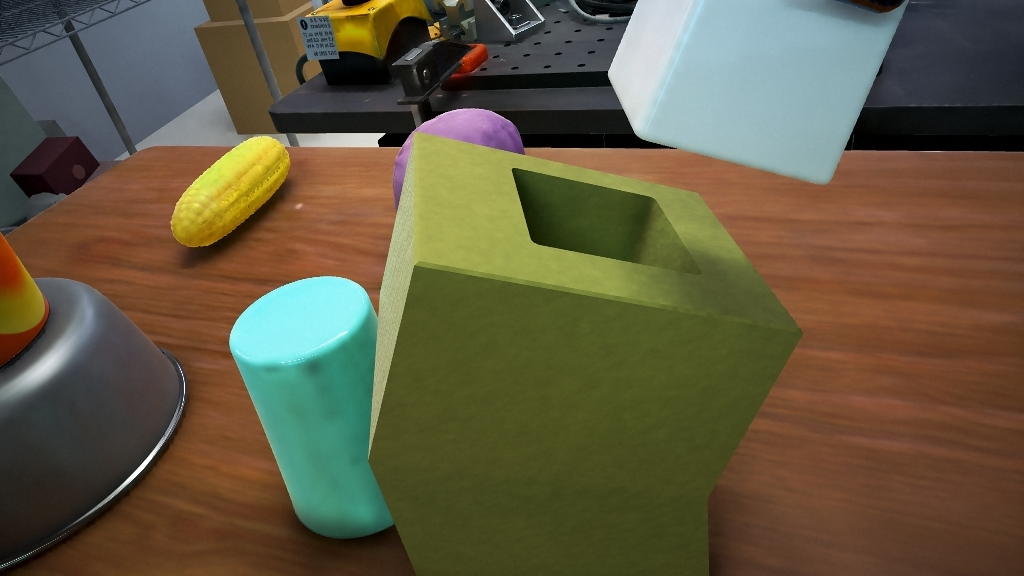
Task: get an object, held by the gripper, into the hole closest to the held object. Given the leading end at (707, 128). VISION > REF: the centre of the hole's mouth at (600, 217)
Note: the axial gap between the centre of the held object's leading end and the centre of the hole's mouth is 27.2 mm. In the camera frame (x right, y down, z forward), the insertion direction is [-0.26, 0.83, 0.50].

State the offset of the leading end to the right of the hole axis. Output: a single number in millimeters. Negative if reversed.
13
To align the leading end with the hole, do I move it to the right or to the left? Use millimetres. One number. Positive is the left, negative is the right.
13
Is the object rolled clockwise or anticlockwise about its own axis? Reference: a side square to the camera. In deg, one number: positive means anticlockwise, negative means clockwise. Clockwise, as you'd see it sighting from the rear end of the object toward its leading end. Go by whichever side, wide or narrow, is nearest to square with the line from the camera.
21
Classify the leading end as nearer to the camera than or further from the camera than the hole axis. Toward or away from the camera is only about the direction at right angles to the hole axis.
Nearer
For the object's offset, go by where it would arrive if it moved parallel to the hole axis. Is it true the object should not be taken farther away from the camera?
No
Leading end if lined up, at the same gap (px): (645, 96)
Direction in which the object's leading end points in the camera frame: [-0.26, 0.82, 0.51]
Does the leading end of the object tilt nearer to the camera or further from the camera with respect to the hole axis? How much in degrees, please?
1° further
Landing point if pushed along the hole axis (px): (654, 252)
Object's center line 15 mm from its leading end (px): (741, 48)
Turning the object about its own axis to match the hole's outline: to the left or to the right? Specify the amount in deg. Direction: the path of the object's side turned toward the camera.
5° right
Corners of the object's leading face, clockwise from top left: (604, 76), (763, 119), (830, 189), (634, 139)
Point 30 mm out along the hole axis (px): (651, 82)
